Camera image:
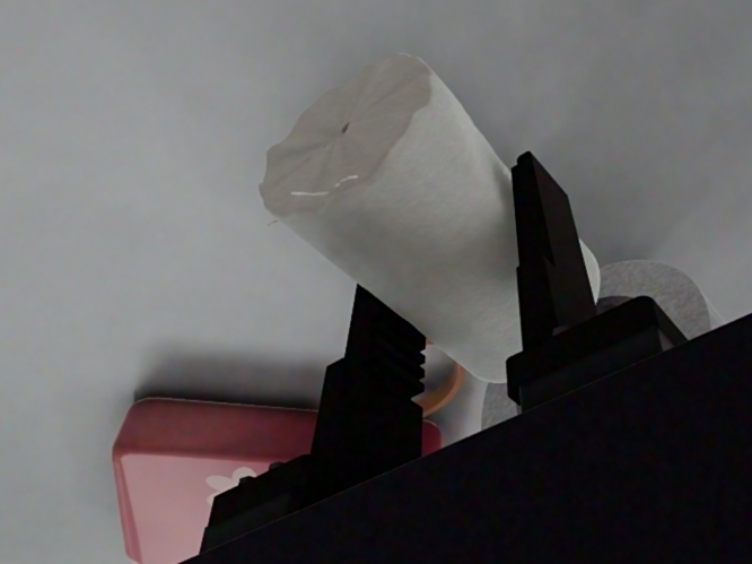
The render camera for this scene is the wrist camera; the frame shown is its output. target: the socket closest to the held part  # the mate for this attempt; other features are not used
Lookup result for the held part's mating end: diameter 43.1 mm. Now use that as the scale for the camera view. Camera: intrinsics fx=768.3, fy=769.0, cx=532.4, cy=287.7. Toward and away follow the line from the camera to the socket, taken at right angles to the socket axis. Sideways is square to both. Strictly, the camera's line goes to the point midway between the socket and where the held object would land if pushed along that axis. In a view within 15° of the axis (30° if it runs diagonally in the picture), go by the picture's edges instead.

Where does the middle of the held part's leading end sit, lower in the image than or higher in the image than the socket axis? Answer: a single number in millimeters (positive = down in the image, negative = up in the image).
-0.3

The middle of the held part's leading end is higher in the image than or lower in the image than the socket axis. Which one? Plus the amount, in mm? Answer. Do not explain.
0.3 mm higher

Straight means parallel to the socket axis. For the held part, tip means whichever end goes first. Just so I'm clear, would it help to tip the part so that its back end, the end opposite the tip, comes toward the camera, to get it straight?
No

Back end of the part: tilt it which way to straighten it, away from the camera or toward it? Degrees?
Away from the camera, 5°

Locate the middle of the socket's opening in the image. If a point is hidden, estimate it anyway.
(585, 366)

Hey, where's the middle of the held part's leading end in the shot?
(527, 309)

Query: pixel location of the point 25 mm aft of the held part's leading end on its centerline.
(468, 252)

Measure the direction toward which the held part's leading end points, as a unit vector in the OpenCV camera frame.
[0.55, 0.55, 0.63]

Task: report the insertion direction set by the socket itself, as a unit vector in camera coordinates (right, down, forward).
[0.59, 0.59, 0.56]

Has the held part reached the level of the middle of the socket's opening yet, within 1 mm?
no

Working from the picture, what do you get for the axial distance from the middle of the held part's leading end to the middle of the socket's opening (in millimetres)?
27.2

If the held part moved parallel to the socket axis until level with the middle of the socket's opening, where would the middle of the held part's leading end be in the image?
(586, 365)
